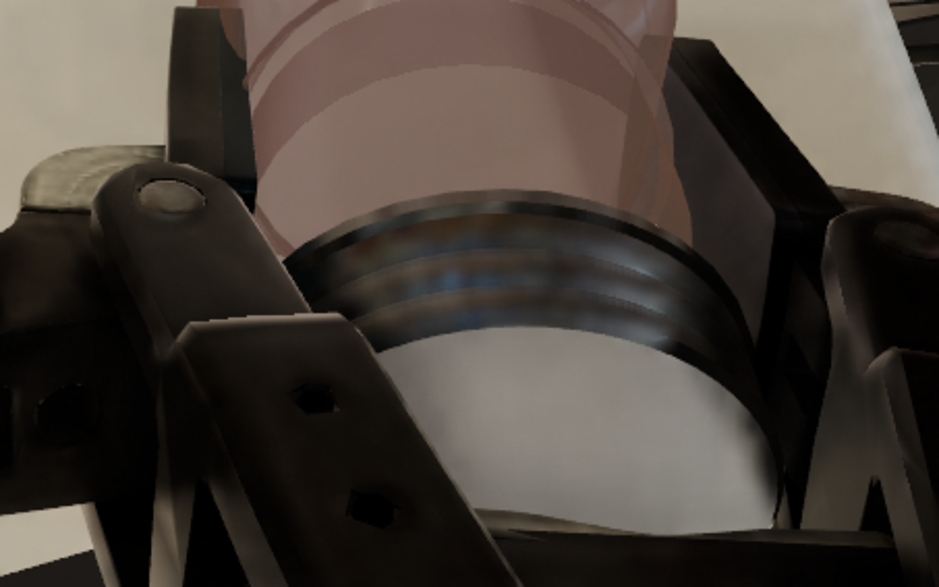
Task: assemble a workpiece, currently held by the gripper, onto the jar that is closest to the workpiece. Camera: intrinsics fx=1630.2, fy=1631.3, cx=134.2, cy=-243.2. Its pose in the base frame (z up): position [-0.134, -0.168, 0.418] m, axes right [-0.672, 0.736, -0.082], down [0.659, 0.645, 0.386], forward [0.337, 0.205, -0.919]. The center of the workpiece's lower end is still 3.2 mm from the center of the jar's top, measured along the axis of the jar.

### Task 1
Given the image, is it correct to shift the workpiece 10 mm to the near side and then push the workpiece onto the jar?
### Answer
No. Swing the workpiece's rear end 8 deg to the near side, pivoting on its leading end. Then make that move, and push it straight on.
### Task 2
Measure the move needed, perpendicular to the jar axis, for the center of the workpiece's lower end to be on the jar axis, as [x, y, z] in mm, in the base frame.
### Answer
[-6.3, -8.1, 0.0]
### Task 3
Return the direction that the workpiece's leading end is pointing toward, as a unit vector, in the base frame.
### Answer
[-0.08, -0.11, -0.99]
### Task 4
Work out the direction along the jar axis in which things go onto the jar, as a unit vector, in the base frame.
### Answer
[0.00, 0.00, -1.00]
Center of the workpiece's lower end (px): [481, 377]
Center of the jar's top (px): [466, 254]
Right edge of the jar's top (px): [696, 230]
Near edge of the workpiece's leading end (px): [451, 188]
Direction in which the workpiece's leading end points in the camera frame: [0.06, -0.51, 0.86]
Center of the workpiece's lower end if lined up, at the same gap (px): [470, 280]
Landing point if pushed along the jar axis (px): [477, 350]
